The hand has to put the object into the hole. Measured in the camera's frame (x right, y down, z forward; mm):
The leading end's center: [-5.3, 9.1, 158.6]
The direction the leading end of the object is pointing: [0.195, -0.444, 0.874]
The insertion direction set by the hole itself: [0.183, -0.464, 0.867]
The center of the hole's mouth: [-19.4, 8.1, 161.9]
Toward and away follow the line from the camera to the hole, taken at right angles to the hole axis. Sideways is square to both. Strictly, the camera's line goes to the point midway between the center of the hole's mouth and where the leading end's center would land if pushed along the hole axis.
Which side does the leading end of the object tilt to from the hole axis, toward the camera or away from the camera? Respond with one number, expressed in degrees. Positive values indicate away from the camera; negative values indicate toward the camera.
1
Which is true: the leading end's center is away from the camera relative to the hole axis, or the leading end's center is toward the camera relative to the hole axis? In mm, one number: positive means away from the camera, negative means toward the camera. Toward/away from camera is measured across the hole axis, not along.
-6
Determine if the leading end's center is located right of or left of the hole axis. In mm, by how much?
13 mm right
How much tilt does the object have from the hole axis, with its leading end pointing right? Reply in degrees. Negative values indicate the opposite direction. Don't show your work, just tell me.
1
